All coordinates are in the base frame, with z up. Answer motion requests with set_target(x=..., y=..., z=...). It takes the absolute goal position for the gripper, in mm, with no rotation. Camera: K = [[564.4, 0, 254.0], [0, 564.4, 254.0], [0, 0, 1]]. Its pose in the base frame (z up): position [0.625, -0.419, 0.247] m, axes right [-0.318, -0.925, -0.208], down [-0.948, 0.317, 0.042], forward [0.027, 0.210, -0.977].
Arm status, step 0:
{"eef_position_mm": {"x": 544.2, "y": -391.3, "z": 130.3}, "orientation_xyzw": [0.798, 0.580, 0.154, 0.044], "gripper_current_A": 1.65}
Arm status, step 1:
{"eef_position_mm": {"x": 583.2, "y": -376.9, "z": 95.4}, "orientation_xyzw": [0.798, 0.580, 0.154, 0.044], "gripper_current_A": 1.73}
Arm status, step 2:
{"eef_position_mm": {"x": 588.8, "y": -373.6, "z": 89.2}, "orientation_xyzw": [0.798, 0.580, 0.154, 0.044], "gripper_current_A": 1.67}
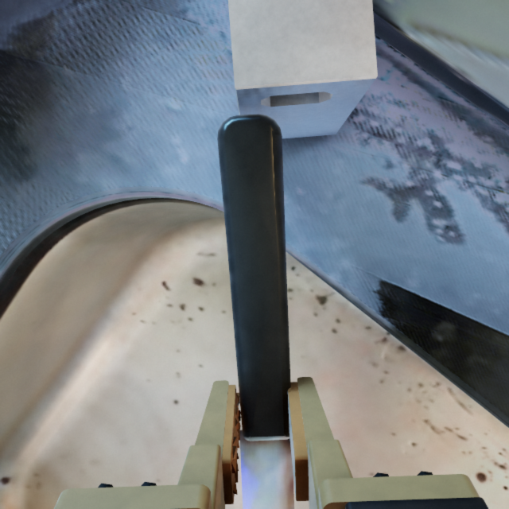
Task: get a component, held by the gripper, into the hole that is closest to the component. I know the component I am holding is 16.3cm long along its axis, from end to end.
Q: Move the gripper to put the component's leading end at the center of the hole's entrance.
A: set_target(x=588.3, y=-387.5, z=88.3)
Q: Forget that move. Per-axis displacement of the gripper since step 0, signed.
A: {"x": 44.6, "y": 17.7, "z": -41.1}
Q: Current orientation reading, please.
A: [0.798, 0.580, 0.154, 0.044]
